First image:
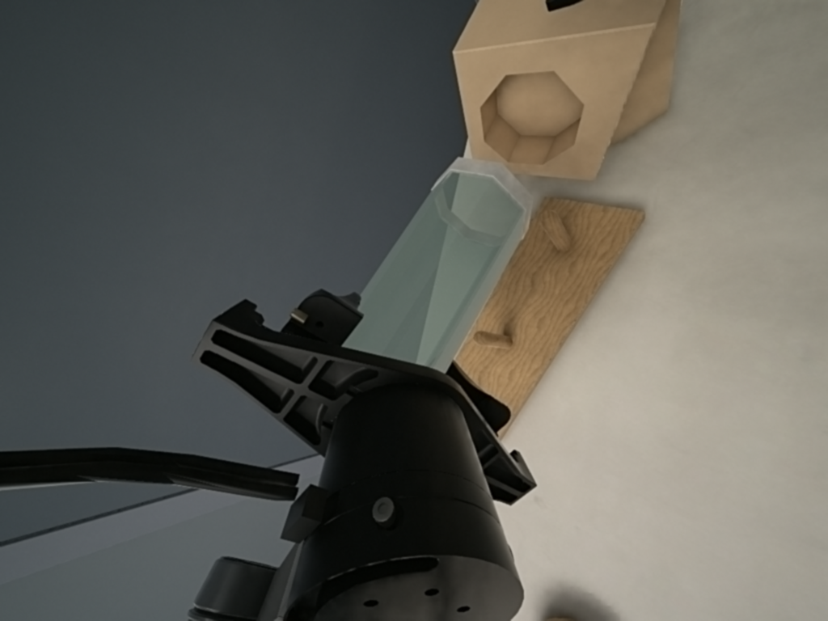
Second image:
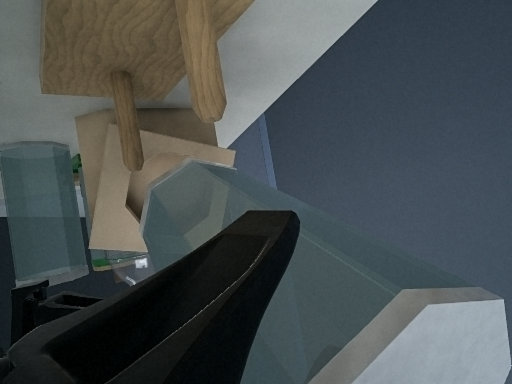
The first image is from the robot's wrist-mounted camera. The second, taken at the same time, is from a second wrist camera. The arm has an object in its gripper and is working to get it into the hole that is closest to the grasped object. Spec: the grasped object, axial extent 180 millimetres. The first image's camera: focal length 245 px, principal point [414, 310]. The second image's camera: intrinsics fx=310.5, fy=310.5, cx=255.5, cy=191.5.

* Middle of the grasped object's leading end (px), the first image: [482, 203]
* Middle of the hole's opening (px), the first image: [526, 126]
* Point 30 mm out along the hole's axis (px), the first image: [512, 155]
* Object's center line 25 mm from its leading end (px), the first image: [468, 226]
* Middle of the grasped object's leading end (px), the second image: [198, 213]
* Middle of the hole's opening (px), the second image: [172, 194]
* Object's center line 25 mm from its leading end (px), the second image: [209, 224]
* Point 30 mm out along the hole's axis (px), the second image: [178, 199]
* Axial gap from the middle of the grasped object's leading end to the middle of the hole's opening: 80.6 mm
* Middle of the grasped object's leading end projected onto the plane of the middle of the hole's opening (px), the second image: [177, 197]
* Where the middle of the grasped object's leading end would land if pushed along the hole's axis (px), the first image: [520, 123]

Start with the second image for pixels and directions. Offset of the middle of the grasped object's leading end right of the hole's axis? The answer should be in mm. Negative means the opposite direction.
4.8

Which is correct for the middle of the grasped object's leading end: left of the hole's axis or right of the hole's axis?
Right

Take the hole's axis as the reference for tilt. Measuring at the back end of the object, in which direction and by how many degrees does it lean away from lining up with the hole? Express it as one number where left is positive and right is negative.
-2°

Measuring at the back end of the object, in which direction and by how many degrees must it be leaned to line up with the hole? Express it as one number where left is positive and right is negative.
+2°

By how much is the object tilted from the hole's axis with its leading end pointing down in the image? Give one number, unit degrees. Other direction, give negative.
-8

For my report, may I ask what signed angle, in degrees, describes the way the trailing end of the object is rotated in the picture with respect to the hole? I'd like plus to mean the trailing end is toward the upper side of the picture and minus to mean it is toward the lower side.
-8°

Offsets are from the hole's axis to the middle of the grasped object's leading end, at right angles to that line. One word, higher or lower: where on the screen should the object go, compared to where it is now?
higher

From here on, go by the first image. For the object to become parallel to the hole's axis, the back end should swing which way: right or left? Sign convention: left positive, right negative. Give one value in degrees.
-6
